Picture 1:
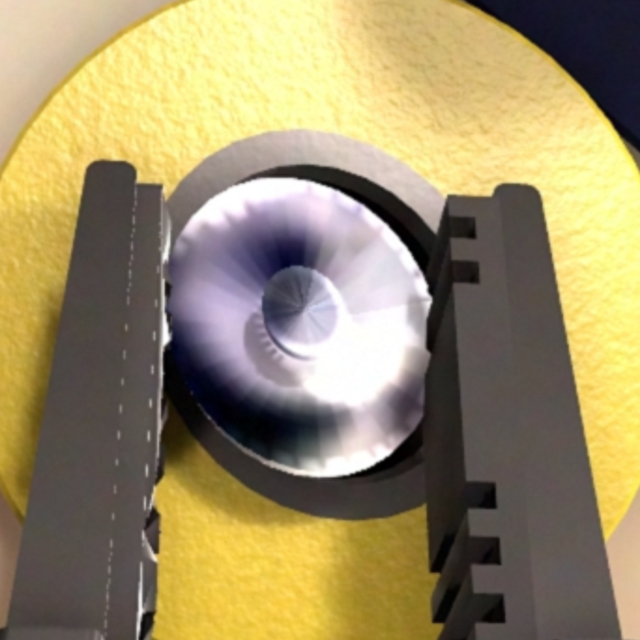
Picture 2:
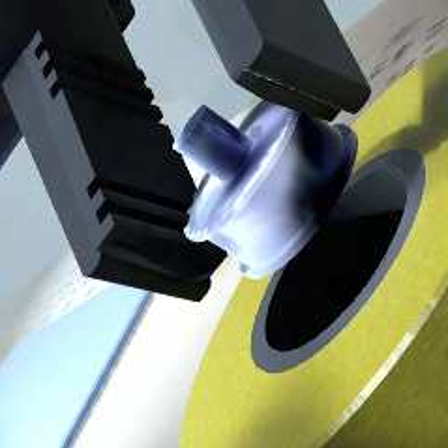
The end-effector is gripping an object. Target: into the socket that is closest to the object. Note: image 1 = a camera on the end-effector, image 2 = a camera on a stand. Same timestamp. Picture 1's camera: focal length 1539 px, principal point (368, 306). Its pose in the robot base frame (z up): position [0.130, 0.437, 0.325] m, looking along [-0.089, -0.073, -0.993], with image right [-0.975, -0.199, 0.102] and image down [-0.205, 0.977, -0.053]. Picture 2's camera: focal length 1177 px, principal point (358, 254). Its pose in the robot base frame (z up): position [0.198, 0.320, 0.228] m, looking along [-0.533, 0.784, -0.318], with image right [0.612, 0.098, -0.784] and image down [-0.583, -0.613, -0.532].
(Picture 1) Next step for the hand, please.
Move the object 2.8 mm right. Then slide it straight in.
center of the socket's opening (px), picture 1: (327, 323)
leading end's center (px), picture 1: (301, 338)
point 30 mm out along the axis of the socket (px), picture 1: (359, 306)
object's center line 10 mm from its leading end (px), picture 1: (309, 331)
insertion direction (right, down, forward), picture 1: [-0.10, 0.05, 0.99]
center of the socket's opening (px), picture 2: (332, 258)
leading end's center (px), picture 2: (298, 202)
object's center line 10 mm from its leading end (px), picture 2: (228, 156)
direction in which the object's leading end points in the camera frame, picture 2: [0.78, 0.52, 0.34]
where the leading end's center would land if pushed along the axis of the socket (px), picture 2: (346, 235)
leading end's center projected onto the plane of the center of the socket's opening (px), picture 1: (297, 341)
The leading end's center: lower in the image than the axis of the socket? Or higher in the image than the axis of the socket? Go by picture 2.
higher
